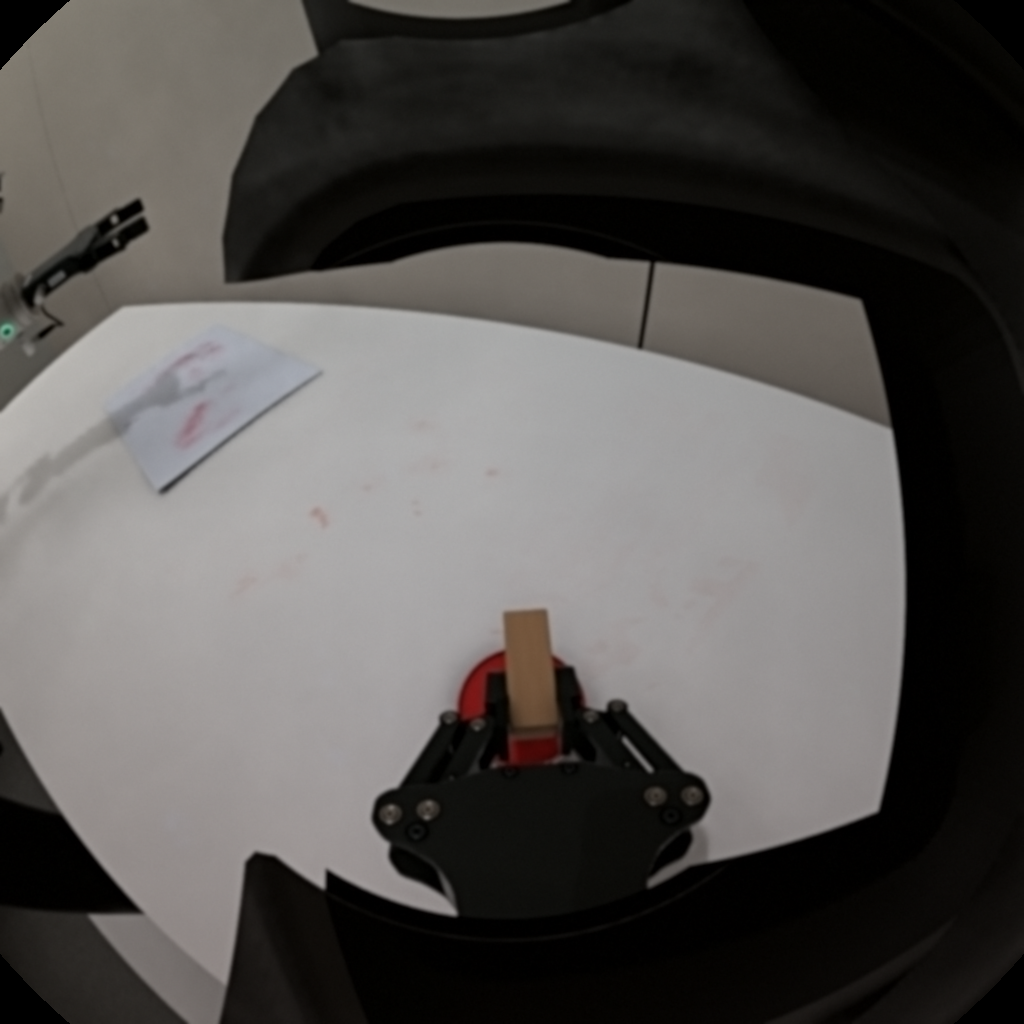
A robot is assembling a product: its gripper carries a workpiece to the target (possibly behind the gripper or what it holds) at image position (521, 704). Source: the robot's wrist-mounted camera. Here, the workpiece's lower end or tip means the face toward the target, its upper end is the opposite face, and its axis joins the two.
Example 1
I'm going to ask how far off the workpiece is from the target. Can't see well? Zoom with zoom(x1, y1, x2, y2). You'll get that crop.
zoom(360, 510, 660, 810)
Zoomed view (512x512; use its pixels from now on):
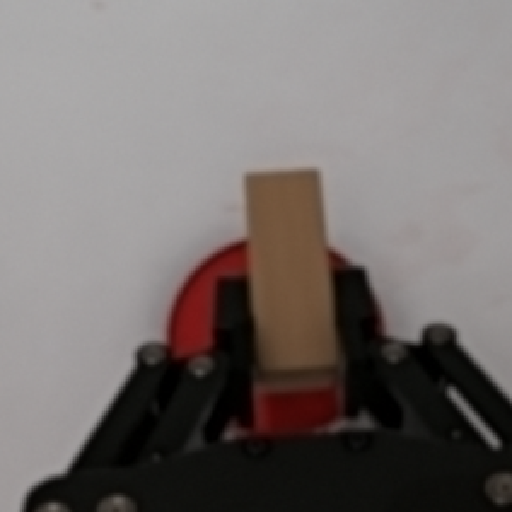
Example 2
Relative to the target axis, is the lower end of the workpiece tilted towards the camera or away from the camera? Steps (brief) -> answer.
If it were straight, the workpiece would be seen about 18° from end-on
It's seen about 15° from end-on
Its upper end leans 18 - 15 = 3° towards the camera, so its lower end points away from the camera
Answer: away
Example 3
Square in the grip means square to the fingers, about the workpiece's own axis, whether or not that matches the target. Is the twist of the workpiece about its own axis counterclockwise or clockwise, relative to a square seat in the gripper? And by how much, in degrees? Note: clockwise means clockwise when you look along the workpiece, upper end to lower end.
counterclockwise, 1 degree
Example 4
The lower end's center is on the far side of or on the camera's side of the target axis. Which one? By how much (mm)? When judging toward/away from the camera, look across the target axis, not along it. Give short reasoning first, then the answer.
Lower end at [288, 301], target at [275, 332]
Gap along the axis ≈ 39.7 mm
Pushed straight on, it lands at [287, 342]
Its miss has a component of 9.5 px towards the camera
Scale that way ≈ 3.26 px/mm
Offset = 9.5 / 3.26 = 2.9 mm
Answer: camera's side, 2.9 mm
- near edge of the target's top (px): [275, 439]
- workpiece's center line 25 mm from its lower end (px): [289, 271]
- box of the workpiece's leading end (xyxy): [248, 214, 331, 393]
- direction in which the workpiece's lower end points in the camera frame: [0.02, 0.59, 0.80]
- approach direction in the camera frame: [0.02, 0.63, 0.78]
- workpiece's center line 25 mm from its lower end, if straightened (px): [289, 266]
